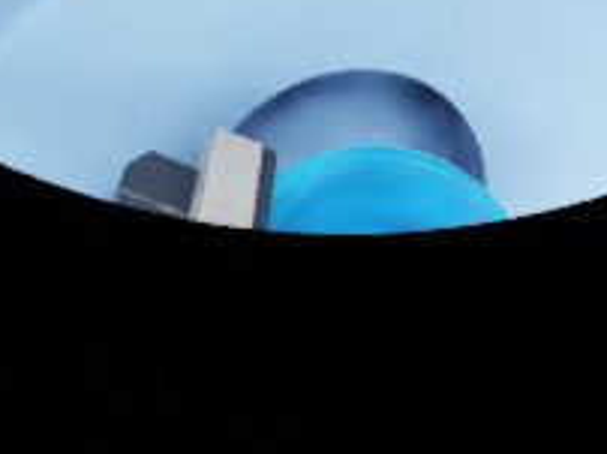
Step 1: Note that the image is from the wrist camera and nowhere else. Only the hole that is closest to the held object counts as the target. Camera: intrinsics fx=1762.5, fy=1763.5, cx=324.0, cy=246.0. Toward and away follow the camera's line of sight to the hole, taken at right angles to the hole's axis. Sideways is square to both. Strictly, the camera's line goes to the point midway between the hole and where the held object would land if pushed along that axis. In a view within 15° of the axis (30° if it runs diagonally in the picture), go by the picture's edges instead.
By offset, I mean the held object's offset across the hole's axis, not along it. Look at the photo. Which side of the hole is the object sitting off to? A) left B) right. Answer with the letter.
A
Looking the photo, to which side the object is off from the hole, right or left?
Left
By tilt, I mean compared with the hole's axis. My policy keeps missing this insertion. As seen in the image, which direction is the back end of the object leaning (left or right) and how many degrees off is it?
Left, 15 degrees
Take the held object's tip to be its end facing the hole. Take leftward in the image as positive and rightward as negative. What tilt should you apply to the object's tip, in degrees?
15°
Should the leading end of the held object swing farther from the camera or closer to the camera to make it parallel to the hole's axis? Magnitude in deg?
closer, 11 degrees
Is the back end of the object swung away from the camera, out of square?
No
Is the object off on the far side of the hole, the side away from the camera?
Yes
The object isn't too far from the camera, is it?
Yes, it is.
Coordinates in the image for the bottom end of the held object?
(373, 283)
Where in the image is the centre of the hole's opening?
(342, 212)
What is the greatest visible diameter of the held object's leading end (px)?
309 px
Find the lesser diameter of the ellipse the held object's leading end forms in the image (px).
269 px
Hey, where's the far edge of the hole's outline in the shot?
(409, 315)
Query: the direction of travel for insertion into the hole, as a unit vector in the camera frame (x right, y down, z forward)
[-0.30, -0.49, 0.82]
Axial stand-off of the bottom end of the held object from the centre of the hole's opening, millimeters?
10.4 mm
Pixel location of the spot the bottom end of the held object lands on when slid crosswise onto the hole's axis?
(373, 259)
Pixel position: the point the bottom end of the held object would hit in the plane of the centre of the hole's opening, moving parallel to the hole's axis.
(342, 235)
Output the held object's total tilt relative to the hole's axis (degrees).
19 degrees
